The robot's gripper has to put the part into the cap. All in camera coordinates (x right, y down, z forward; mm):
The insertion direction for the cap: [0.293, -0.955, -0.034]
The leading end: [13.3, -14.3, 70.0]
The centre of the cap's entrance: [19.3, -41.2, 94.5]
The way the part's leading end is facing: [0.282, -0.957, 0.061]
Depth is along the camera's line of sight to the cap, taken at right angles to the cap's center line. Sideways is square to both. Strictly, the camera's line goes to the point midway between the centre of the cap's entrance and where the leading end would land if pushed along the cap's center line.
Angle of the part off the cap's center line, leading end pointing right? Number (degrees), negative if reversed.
-1
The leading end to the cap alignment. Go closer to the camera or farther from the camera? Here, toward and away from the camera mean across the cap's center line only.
farther
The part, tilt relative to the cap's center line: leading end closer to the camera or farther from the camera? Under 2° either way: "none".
farther
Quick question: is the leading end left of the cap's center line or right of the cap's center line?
right
